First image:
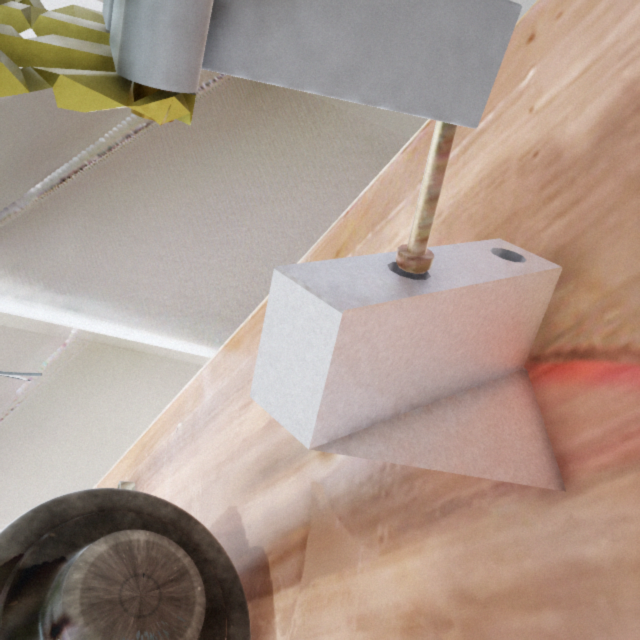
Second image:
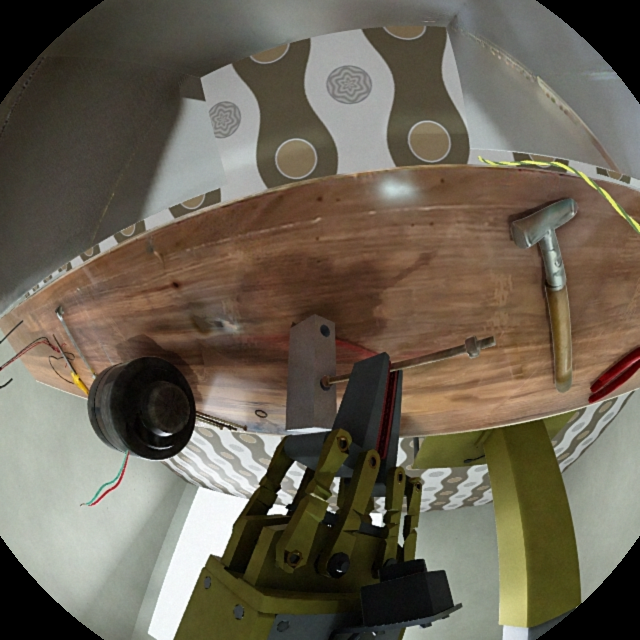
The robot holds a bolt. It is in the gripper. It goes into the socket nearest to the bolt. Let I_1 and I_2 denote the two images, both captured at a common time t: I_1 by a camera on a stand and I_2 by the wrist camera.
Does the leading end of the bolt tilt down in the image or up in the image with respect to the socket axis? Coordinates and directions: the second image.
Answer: Up
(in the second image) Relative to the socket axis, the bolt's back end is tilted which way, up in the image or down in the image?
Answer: Down
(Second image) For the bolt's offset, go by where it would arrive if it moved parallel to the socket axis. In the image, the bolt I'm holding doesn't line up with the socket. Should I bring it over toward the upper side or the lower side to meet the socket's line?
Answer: lower
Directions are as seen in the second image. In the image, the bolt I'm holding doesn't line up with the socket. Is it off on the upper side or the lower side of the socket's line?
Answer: upper
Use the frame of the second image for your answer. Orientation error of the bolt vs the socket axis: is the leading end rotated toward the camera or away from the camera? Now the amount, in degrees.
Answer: Away, 1.4 degrees
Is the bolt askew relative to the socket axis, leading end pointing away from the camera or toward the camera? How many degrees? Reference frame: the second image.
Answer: Away, 1.4 degrees
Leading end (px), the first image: x=412, y=267
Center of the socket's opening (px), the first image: x=409, y=270
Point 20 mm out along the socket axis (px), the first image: x=432, y=188
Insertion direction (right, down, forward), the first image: [-0.20, 0.88, 0.43]
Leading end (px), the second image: x=325, y=381
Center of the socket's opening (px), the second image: x=325, y=384
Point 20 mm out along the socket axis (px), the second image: x=345, y=378
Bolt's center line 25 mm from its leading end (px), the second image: x=350, y=376
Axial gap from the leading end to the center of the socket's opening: 0.4 mm
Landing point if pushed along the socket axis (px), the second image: x=324, y=381
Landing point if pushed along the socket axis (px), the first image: x=411, y=268
